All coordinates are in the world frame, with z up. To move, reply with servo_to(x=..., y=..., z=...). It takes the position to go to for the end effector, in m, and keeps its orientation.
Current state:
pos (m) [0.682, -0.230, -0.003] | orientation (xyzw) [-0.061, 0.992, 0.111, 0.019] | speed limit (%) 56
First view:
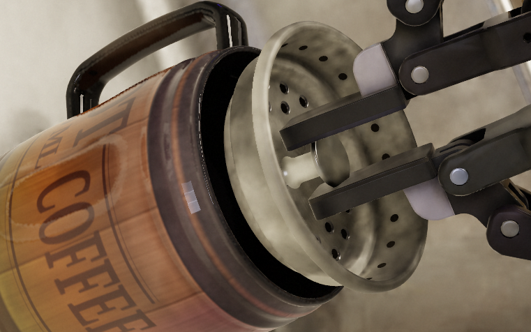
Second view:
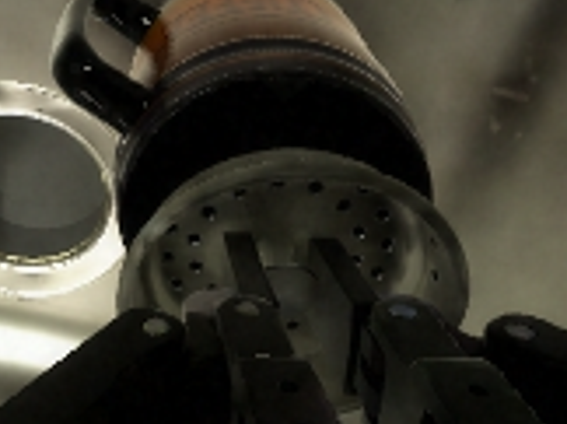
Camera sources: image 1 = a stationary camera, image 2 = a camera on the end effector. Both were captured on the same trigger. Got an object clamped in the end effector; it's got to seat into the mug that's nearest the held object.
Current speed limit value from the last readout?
56%
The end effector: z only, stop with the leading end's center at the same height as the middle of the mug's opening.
servo_to(x=0.682, y=-0.230, z=-0.007)
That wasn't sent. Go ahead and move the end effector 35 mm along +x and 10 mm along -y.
servo_to(x=0.717, y=-0.240, z=-0.003)
